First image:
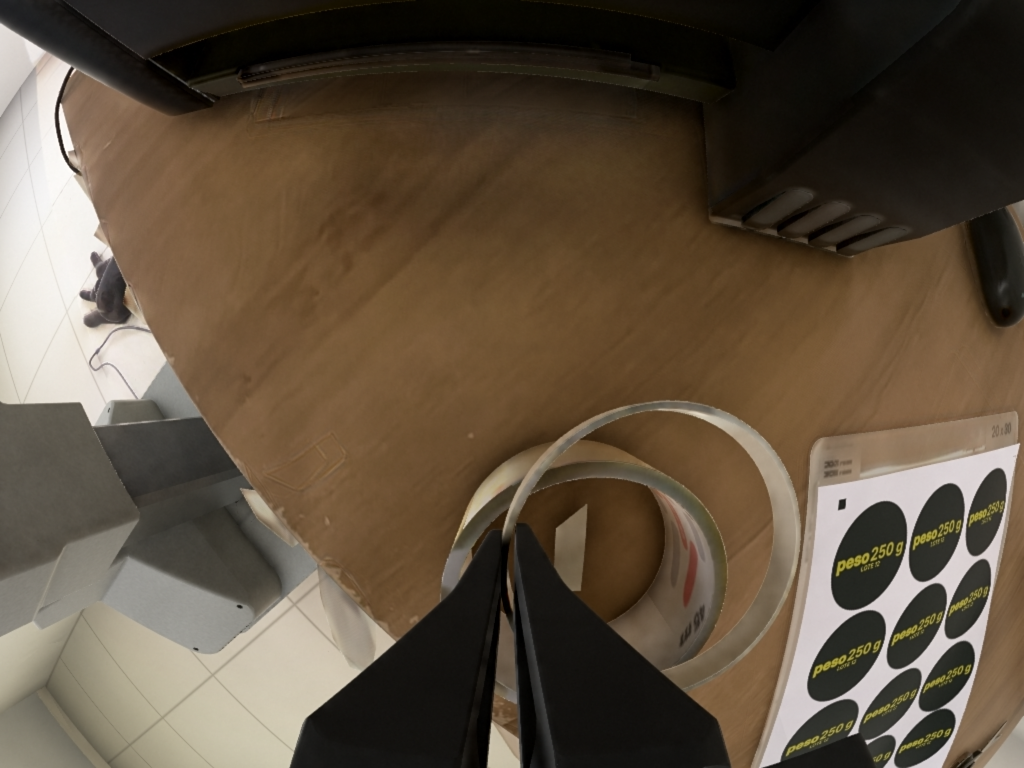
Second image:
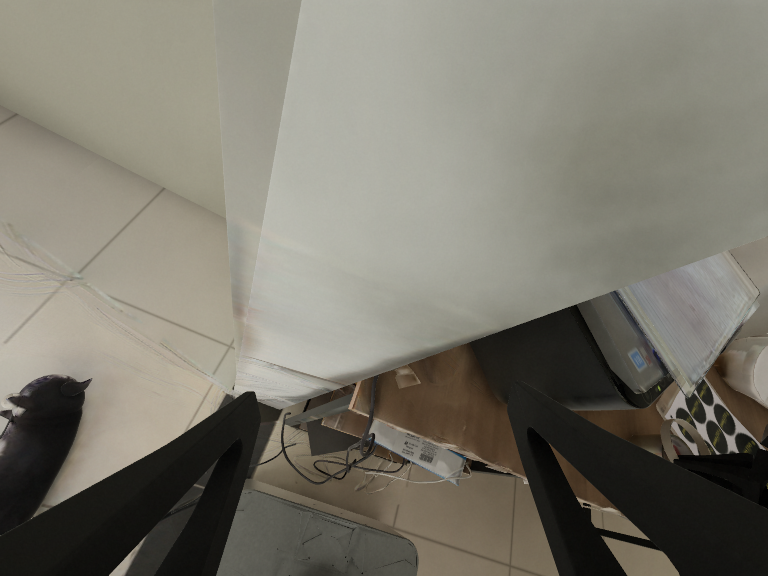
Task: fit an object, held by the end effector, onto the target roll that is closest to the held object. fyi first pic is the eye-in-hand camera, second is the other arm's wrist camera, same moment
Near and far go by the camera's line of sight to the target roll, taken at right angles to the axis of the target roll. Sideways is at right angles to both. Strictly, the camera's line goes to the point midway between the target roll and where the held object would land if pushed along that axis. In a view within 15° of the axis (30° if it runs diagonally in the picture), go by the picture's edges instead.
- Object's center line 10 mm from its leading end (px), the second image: (689, 449)
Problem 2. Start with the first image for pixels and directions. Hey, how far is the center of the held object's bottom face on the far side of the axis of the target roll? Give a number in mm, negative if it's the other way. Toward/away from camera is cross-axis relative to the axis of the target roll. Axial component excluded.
-8.0
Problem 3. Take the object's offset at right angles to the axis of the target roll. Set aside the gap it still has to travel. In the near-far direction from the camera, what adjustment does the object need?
Move it farther from the camera.
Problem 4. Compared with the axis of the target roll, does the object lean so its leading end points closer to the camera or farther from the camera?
Farther
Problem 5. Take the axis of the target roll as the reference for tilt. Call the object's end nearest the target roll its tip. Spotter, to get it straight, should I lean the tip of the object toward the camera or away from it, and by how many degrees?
Toward the camera, 4°
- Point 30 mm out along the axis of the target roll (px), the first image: (610, 660)
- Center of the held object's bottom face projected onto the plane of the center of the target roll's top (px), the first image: (647, 547)
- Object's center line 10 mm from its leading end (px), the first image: (663, 563)
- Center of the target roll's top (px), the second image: (682, 466)
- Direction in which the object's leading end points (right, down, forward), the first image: [0.01, 0.09, 1.00]
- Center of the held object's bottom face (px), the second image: (682, 449)
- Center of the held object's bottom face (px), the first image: (652, 553)
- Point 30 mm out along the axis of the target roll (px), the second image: (708, 468)
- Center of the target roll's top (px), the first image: (591, 605)
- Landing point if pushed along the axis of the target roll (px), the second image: (678, 449)
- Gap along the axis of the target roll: 5.0 mm
